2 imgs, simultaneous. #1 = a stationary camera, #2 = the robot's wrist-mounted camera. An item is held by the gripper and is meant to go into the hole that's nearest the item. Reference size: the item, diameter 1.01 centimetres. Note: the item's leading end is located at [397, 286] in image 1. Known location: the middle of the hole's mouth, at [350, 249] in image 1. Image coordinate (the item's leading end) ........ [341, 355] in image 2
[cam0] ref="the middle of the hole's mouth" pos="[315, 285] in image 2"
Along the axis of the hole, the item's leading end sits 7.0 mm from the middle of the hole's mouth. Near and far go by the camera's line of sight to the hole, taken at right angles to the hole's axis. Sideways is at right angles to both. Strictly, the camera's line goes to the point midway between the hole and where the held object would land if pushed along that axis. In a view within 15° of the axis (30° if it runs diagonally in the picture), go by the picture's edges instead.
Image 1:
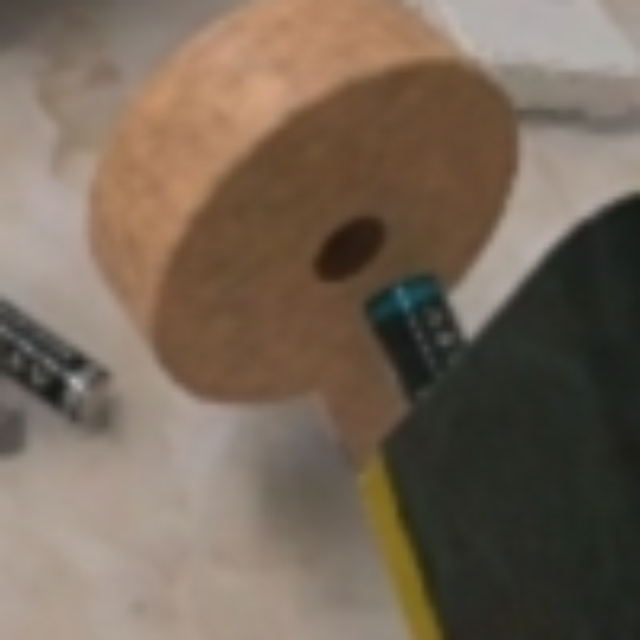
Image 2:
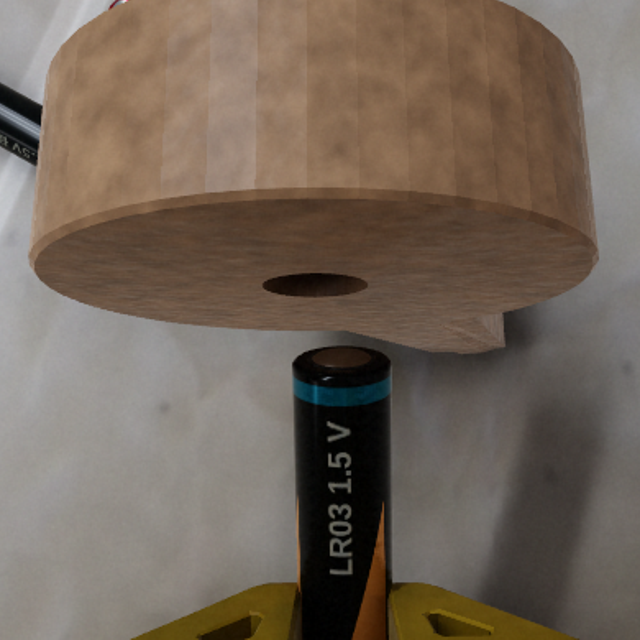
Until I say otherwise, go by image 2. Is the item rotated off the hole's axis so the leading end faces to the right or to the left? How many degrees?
left, 0.4°

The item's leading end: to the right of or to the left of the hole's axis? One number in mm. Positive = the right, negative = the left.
3

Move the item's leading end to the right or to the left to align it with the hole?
left

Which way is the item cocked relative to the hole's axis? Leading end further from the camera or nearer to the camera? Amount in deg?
nearer, 25.7°

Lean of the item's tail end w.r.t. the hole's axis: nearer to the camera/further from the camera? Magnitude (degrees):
further, 25.7°

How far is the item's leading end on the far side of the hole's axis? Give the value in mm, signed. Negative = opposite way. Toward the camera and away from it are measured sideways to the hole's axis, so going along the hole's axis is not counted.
1

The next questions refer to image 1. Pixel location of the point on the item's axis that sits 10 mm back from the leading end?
[430, 359]

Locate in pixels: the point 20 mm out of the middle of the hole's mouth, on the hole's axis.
[447, 357]

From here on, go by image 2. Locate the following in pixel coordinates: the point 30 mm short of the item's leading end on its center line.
[345, 623]

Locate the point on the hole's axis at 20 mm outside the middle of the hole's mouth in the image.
[316, 490]

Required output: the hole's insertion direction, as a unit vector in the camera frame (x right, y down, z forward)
[-0.01, -0.96, 0.27]

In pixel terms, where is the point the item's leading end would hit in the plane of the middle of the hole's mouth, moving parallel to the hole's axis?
[340, 287]

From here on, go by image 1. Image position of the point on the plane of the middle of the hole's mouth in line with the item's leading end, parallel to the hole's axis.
[365, 251]

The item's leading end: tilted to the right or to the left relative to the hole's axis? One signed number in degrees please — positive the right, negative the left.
17.3

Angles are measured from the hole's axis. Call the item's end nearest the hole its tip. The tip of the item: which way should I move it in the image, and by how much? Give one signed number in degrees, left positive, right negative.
17.3°

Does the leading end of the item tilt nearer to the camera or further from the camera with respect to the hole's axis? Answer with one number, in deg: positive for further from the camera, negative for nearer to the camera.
-19.2

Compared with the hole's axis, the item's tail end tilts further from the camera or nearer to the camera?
further
